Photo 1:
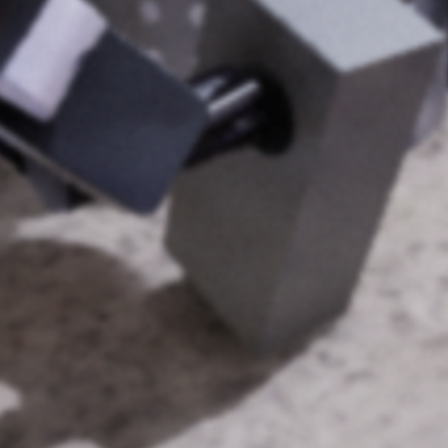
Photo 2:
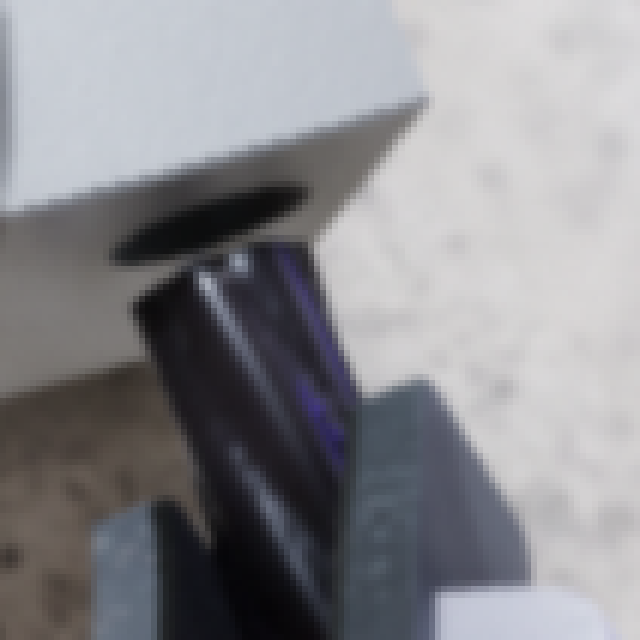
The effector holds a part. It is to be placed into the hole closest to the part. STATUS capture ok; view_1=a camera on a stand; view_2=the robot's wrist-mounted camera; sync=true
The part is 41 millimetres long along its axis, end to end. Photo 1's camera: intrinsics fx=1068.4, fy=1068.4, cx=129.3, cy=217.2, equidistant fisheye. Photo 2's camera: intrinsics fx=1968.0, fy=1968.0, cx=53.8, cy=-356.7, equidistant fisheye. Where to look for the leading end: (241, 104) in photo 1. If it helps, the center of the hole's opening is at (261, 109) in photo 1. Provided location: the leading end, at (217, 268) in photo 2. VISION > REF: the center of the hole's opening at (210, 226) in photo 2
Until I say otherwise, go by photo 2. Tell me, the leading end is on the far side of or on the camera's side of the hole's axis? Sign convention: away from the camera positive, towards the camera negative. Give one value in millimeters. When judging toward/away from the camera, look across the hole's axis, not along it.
-2.1

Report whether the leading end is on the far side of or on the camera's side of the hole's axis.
camera's side
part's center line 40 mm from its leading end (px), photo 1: (45, 170)
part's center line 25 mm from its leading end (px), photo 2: (312, 537)
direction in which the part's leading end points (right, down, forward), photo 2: [-0.29, -0.81, 0.51]
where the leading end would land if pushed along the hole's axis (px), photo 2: (202, 223)
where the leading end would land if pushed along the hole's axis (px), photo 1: (259, 98)

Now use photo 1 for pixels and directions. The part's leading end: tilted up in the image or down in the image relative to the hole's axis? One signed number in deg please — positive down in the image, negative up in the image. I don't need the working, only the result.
+0.1
